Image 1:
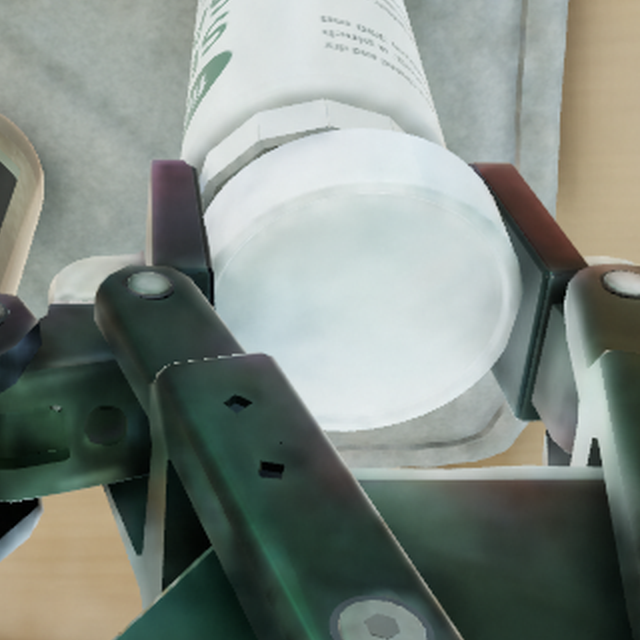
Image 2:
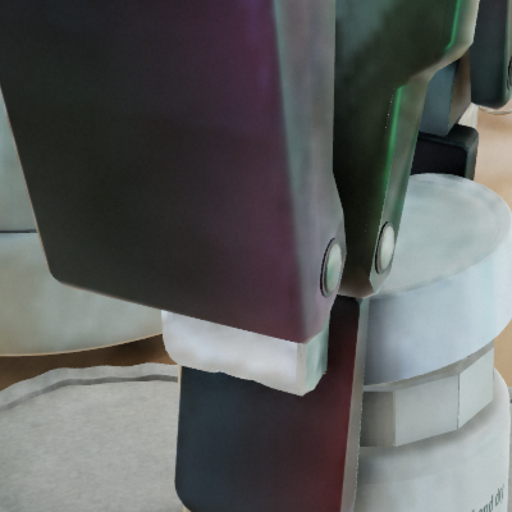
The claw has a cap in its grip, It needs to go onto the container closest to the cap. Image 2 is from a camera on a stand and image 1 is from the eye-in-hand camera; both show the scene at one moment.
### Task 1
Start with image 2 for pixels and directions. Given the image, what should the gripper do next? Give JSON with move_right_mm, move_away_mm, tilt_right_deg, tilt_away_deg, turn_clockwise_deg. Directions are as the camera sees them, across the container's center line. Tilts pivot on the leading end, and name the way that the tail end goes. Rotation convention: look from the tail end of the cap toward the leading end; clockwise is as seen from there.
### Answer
{"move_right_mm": 0.5, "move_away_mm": 3.6, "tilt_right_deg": 5, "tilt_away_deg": 2, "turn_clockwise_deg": 0}
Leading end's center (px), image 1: (346, 259)
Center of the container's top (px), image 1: (317, 242)
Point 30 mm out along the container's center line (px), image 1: (332, 382)
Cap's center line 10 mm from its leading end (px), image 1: (357, 307)
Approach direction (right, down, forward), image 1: [0.02, -0.52, 0.85]
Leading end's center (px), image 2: (362, 308)
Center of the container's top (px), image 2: (366, 329)
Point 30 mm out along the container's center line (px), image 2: (366, 120)
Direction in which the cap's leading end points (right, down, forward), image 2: [0.04, 0.92, 0.39]
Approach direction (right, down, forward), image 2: [-0.04, 0.94, 0.34]
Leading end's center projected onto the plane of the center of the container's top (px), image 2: (362, 341)
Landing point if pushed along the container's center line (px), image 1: (343, 239)
